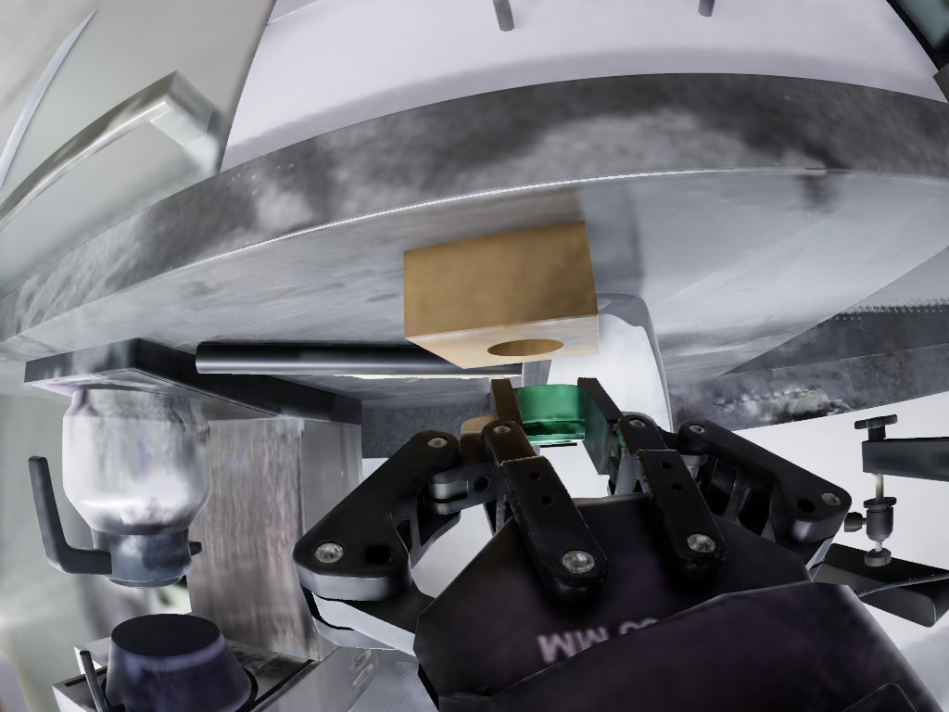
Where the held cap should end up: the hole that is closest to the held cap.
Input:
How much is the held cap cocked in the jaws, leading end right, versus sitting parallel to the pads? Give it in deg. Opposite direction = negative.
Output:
0
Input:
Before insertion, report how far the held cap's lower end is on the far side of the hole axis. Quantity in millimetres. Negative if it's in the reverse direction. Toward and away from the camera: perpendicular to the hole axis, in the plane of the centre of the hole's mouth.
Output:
-15.7
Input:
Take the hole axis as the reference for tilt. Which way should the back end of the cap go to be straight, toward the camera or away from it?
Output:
Away from the camera, by 3°.
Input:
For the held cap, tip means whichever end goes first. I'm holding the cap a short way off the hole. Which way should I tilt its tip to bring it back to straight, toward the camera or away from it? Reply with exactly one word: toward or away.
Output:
toward
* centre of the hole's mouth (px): (525, 348)
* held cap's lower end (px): (544, 391)
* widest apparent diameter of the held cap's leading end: 79 px
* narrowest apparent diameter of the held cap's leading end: 13 px
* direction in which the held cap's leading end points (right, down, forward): [-0.03, -0.97, 0.25]
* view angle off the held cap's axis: 80°
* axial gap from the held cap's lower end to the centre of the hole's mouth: 20.8 mm
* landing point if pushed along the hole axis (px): (539, 338)
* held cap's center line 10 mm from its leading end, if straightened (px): (545, 417)
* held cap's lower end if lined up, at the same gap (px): (529, 396)
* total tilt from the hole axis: 3°
